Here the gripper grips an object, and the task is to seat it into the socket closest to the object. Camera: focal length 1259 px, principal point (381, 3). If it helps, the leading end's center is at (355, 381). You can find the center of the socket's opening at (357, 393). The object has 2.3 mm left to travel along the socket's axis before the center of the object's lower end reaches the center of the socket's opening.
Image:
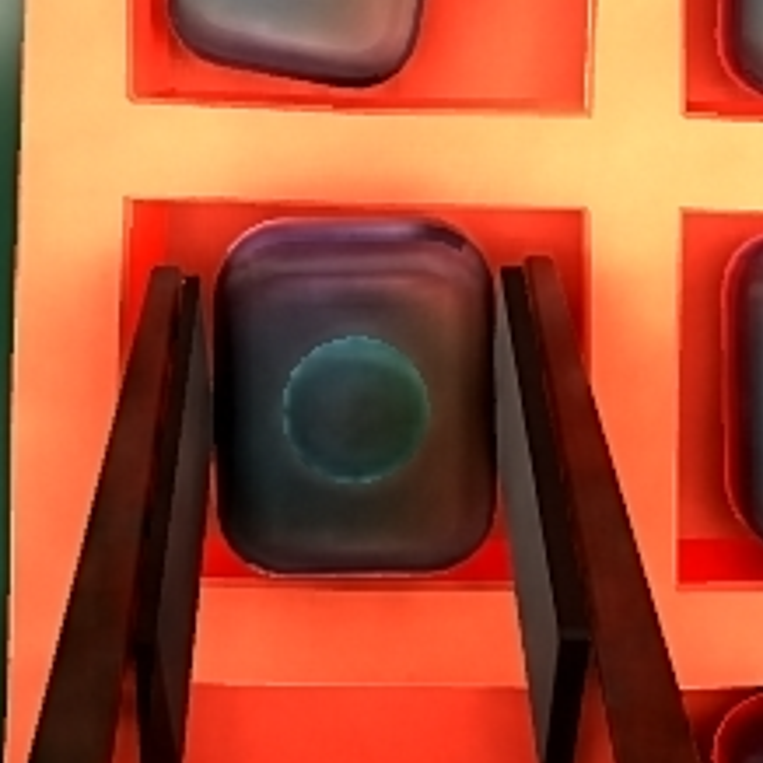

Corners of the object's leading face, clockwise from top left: (219, 216), (488, 213), (490, 543), (223, 548)
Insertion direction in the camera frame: [-0.03, 0.05, 1.00]
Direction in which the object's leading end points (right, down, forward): [-0.02, -0.02, 1.00]
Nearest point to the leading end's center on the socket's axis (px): (357, 397)
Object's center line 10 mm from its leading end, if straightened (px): (356, 399)
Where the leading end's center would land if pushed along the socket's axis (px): (355, 377)
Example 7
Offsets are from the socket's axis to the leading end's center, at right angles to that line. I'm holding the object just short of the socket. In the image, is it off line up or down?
up
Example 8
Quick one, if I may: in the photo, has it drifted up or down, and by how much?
Up, 2.4 mm
